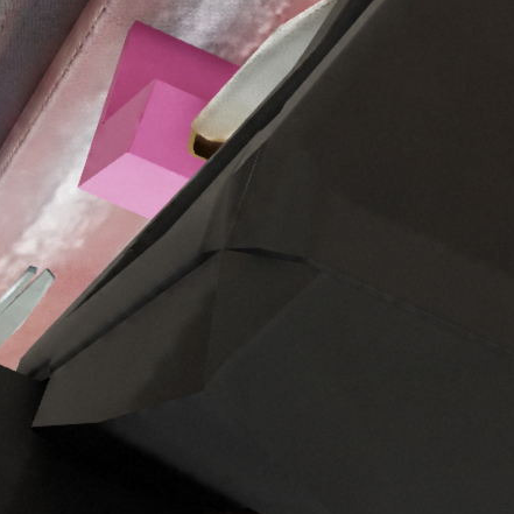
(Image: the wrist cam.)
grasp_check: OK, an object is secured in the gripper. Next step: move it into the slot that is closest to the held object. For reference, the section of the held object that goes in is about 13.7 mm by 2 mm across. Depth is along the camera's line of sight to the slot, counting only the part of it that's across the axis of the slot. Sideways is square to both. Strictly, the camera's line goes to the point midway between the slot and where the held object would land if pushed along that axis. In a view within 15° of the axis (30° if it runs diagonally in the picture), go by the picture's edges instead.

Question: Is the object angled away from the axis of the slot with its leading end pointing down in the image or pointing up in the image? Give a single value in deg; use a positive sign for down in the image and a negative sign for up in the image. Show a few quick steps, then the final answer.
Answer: Leading end at (204, 134)
30 mm back along its center line: (252, 101)
If it were straight, that would be at (253, 104)
The difference has a component of 3.1 px up in the image
At about 5.32 px/mm, that's 3.1 / 5.32 = 0.6 mm
Its tail end leans asin(0.6 / 30) = 1° that way, so its leading end points down in the image
Answer: 1
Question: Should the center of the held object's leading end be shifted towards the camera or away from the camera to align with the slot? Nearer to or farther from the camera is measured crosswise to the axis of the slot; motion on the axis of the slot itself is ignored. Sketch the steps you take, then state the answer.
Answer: Leading end at (204, 134), slot at (237, 153)
Gap along the axis ≈ 1.8 mm
Pushed straight in, it lands at (202, 136)
Its miss has a component of 21.8 px towards the camera
Scale that way ≈ 4.39 px/mm
Offset = 21.8 / 4.39 = 5.0 mm
Answer: away
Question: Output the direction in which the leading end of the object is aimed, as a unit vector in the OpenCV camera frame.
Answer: [-0.30, 0.24, 0.92]
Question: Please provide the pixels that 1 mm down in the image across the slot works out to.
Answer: 4.7
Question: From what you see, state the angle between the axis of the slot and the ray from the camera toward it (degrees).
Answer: 22°
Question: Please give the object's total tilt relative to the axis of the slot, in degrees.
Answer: 1°
